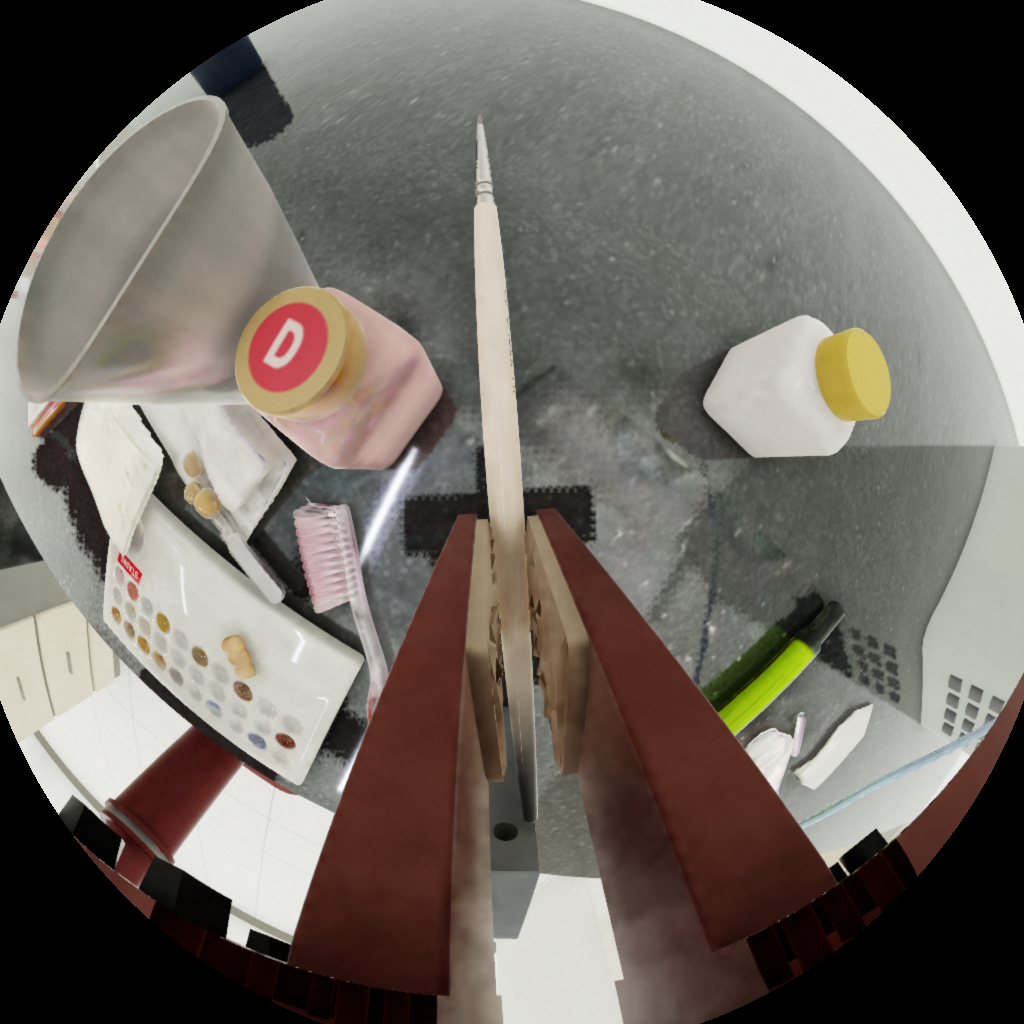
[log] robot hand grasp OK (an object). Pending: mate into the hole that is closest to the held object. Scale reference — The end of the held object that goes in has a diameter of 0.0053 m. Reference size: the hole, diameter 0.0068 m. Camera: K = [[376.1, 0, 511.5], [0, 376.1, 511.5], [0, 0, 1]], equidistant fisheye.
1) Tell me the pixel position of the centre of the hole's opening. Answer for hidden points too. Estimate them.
(505, 831)
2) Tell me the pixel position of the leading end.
(530, 819)
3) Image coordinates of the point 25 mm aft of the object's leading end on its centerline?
(525, 760)
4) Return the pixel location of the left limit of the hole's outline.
(492, 829)
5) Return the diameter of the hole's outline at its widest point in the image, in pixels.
26
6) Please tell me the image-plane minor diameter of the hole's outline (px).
18
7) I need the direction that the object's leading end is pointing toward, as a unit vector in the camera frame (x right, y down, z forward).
[0.07, 0.99, 0.10]
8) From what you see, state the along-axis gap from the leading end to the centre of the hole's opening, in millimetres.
2.3
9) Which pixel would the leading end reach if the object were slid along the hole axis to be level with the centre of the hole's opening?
(529, 824)
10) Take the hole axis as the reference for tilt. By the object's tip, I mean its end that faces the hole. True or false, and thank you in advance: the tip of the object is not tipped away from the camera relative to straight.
False
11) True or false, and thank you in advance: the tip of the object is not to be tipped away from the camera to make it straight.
True
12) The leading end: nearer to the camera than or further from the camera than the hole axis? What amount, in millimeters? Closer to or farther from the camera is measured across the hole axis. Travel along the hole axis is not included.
3.9 mm further
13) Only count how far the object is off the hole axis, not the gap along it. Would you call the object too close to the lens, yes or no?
No
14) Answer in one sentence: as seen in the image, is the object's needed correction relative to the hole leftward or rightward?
Its needed correction is leftward.
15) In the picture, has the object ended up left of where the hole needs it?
No
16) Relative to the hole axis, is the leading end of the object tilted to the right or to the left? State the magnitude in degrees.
9° right
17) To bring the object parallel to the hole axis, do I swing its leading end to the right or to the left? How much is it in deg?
9° left
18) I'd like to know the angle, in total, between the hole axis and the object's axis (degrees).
9
